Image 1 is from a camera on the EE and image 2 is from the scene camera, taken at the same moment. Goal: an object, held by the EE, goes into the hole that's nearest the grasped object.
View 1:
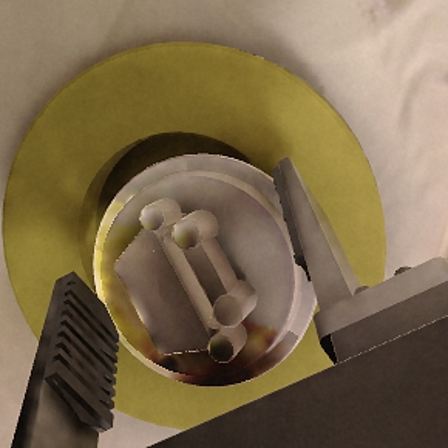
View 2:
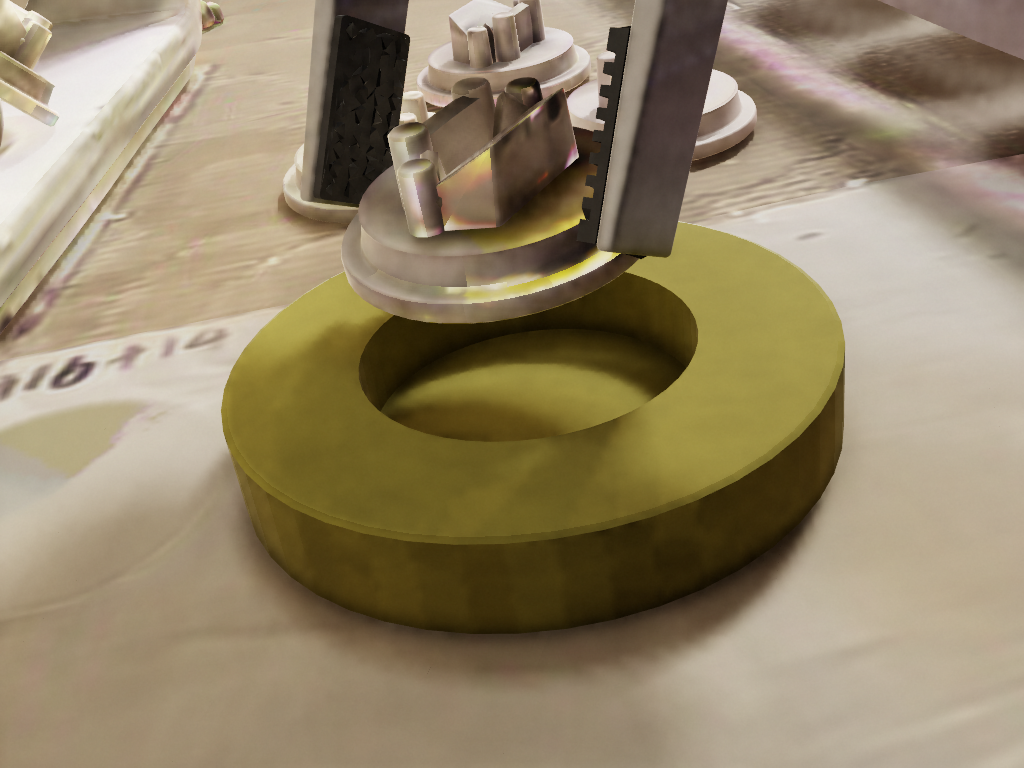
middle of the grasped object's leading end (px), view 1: (204, 267)
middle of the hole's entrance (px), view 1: (179, 240)
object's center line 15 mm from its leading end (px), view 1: (190, 278)
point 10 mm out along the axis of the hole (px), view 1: (172, 248)
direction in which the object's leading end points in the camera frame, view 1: [0.29, -0.01, 0.96]
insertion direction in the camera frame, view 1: [0.25, -0.08, 0.96]
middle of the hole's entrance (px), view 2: (526, 343)
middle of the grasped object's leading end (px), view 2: (502, 235)
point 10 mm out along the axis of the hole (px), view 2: (520, 301)
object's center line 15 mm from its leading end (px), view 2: (488, 171)
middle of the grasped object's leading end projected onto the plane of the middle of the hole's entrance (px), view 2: (514, 316)
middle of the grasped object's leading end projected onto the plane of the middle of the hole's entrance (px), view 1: (216, 251)
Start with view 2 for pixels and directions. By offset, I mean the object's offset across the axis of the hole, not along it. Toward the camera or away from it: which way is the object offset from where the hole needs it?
Away
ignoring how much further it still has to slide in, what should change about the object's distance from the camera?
make it closer
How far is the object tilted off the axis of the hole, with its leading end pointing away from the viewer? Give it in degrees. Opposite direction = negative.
4
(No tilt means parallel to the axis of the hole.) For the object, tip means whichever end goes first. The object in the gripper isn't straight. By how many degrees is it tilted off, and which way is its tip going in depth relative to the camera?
4°, tip away from the camera
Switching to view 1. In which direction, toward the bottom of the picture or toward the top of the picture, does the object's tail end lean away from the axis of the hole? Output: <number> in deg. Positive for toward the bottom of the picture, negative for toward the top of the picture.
-4
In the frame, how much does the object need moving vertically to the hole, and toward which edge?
2.9 mm, toward the top edge
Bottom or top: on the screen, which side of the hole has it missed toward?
bottom
